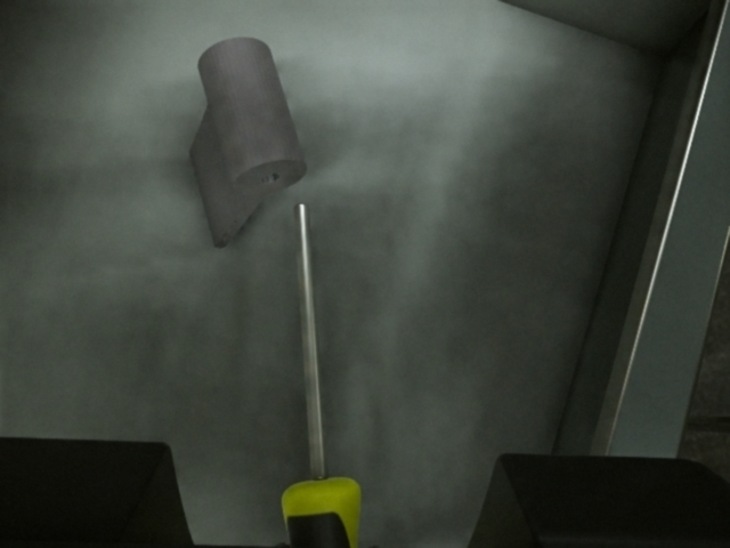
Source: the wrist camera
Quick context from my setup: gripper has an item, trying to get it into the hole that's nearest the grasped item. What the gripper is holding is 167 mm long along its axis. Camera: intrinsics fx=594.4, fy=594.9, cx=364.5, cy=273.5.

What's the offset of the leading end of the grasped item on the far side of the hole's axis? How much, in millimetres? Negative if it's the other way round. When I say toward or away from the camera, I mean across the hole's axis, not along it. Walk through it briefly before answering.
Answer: Leading end at (301, 204), hole at (270, 178)
Gap along the axis ≈ 7.1 mm
Pushed straight in, it lands at (294, 183)
Its miss has a component of 11.6 px away from the camera
Scale that way ≈ 1.33 px/mm
Offset = 11.6 / 1.33 = 8.7 mm
Final answer: 8.7
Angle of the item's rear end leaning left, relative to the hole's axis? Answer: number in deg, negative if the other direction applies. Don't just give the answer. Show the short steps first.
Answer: Leading end at (301, 204)
50 mm back along its center line: (314, 371)
If it were straight, that would be at (350, 365)
The difference has a component of 37.0 px left
At about 3.59 px/mm, that's 37.0 / 3.59 = 10.3 mm
Its rear end leans asin(10.3 / 50) = 12° that way, so its leading end points right
Final answer: 12
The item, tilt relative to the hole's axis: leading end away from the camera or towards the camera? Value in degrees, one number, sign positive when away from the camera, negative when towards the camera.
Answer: 4
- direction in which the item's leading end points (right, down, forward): [-0.10, -0.96, 0.28]
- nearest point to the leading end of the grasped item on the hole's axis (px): (277, 200)
